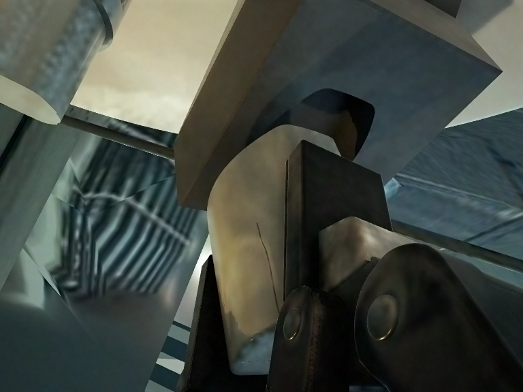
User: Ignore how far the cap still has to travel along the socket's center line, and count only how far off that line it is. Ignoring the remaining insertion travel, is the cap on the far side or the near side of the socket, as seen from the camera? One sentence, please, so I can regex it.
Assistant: It is on the near side.
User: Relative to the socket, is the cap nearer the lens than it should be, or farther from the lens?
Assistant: Nearer
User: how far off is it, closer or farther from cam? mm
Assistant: closer, 3.4 mm
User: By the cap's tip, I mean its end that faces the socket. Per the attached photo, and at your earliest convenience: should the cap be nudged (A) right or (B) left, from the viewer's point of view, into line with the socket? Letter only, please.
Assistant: A
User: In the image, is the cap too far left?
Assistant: Yes
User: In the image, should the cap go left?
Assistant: No
